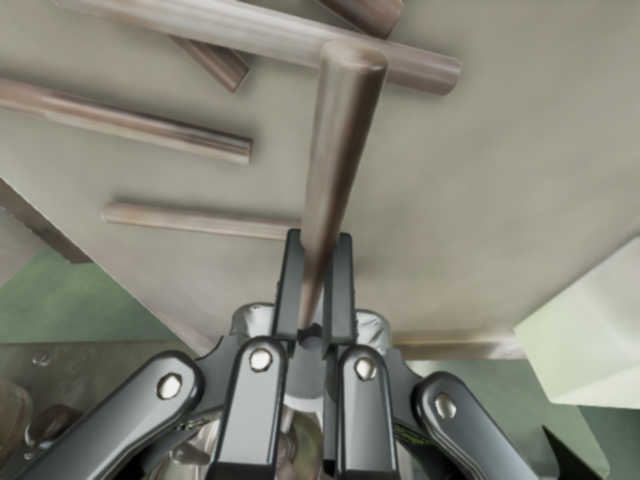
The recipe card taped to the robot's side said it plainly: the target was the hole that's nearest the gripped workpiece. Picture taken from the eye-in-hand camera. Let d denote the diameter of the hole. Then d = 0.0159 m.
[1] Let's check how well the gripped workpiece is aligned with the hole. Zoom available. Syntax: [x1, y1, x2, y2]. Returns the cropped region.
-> [260, 260, 370, 370]
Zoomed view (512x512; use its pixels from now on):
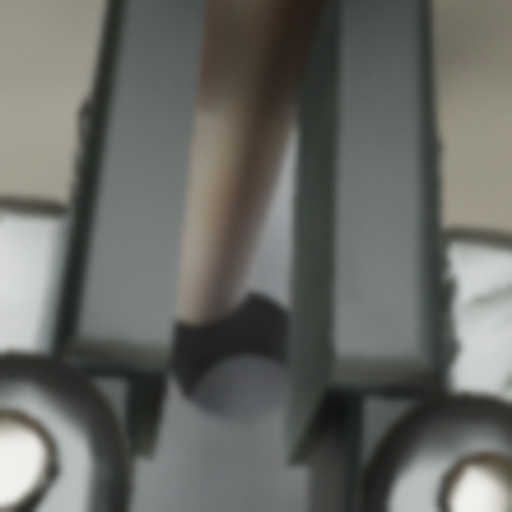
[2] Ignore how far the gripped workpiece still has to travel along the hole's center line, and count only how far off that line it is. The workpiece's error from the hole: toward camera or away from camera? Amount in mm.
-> Away from camera, 4.9 mm.
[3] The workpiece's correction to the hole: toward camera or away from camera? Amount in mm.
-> Toward camera, 4.9 mm.
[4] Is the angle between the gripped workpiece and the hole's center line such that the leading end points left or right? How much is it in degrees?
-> Left, 8 deg
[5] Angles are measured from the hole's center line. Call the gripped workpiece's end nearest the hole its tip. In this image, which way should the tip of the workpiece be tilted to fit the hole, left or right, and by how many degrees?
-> Right, 8 degrees
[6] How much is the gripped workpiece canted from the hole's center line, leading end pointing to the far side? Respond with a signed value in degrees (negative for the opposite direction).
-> 10
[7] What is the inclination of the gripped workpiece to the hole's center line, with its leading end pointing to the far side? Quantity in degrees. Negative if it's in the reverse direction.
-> 10
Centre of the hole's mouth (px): (236, 351)
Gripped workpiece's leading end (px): (197, 275)
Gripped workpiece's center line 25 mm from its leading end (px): (215, 183)
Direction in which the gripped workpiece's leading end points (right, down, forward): [-0.13, 0.60, 0.79]
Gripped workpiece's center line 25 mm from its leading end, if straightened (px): (173, 153)
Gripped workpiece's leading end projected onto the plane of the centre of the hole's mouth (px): (205, 319)
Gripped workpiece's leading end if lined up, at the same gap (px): (229, 308)
